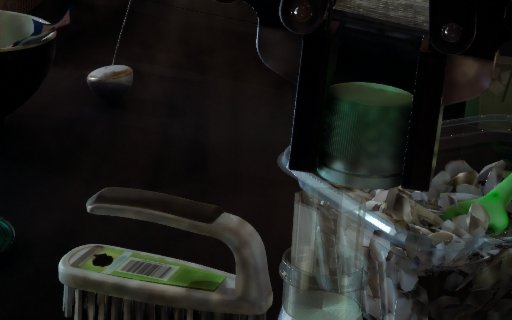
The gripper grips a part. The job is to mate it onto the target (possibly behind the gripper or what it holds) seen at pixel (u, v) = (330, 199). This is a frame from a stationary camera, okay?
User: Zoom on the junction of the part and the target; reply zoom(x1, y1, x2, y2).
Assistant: zoom(240, 20, 450, 230)
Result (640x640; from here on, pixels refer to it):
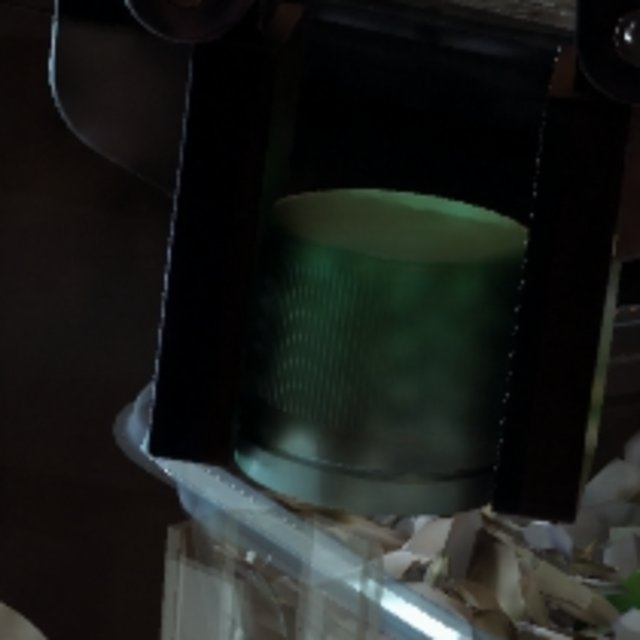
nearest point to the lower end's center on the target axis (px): (281, 467)
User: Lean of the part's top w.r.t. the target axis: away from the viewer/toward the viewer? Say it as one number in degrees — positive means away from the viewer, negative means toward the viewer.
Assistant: 1
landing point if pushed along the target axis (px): (365, 549)
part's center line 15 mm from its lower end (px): (390, 308)
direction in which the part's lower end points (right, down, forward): [-0.08, 0.94, 0.32]
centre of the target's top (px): (274, 548)
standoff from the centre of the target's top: 7.7 mm
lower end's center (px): (372, 468)
